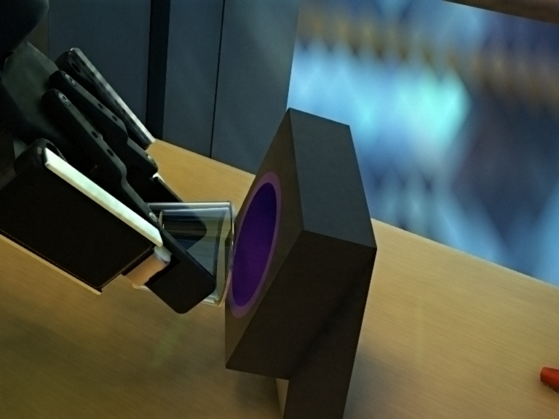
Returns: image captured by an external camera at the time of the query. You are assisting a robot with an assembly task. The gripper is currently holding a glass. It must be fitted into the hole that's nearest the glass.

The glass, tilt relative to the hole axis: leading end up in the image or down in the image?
Up
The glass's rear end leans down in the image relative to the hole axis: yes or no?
Yes
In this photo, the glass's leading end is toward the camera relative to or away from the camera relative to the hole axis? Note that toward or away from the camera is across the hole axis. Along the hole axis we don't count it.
Away
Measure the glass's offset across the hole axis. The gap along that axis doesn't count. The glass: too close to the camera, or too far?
Too far
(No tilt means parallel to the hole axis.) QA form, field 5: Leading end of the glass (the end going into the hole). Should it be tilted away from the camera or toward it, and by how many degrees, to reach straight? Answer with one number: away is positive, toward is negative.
4°
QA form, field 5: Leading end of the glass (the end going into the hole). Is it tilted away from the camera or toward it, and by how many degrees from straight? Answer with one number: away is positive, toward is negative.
-4°
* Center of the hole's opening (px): (252, 243)
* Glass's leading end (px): (225, 253)
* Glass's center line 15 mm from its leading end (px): (193, 250)
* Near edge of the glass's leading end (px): (234, 256)
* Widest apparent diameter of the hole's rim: 127 px
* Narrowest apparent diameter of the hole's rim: 34 px
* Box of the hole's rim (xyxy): [232, 182, 276, 306]
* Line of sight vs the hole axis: 75 degrees
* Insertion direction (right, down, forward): [0.93, 0.24, 0.29]
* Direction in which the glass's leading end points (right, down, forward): [0.97, 0.11, 0.23]
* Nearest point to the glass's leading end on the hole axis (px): (242, 241)
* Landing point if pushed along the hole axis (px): (235, 256)
